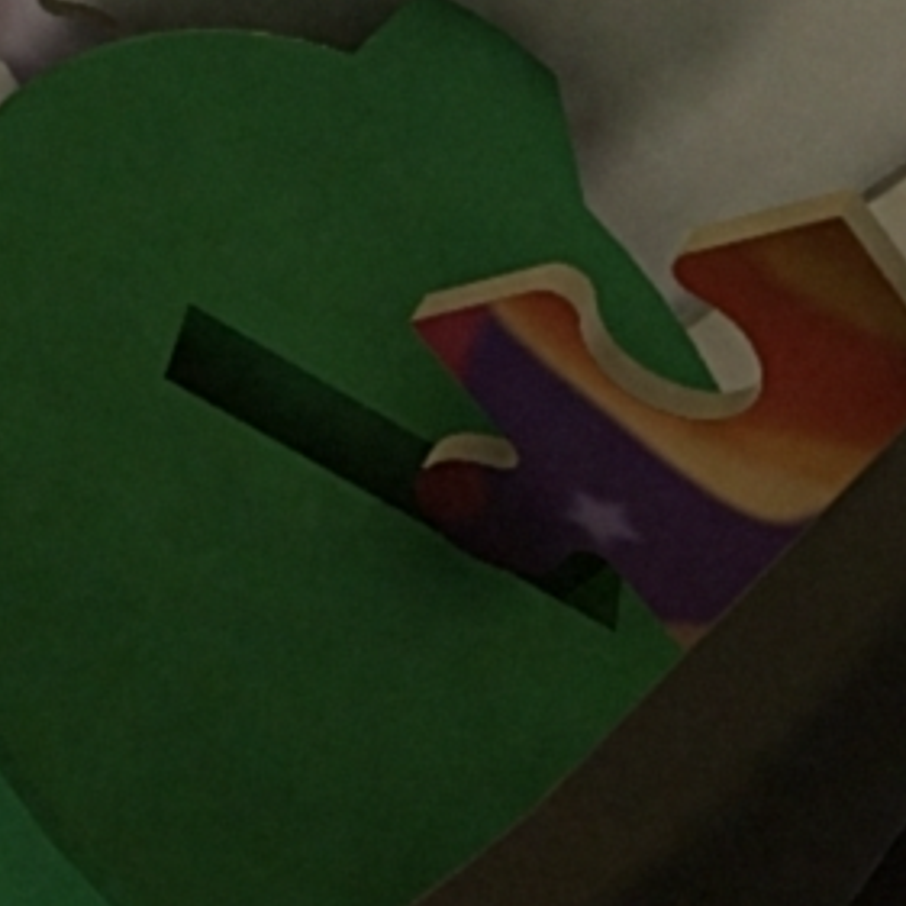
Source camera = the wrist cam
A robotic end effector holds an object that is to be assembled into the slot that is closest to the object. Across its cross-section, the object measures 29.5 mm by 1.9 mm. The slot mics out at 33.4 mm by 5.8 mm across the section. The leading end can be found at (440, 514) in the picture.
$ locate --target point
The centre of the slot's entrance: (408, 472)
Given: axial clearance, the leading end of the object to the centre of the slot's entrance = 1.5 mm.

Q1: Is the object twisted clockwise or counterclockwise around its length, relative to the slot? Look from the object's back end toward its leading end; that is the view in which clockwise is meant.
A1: clockwise
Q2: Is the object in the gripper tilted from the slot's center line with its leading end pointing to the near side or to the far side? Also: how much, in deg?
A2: far side, 7 degrees
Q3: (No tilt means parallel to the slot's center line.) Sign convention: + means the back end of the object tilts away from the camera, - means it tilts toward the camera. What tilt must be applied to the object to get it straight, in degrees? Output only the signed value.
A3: +7
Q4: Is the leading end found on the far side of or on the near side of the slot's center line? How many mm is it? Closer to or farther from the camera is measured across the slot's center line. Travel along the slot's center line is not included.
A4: near side, 1 mm
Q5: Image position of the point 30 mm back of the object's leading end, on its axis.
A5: (845, 447)
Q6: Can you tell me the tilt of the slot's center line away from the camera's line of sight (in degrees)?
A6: 47 degrees
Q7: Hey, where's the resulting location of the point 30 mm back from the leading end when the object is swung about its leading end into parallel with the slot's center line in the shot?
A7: (781, 250)
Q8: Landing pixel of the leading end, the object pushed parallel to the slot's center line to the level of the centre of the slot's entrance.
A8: (425, 525)
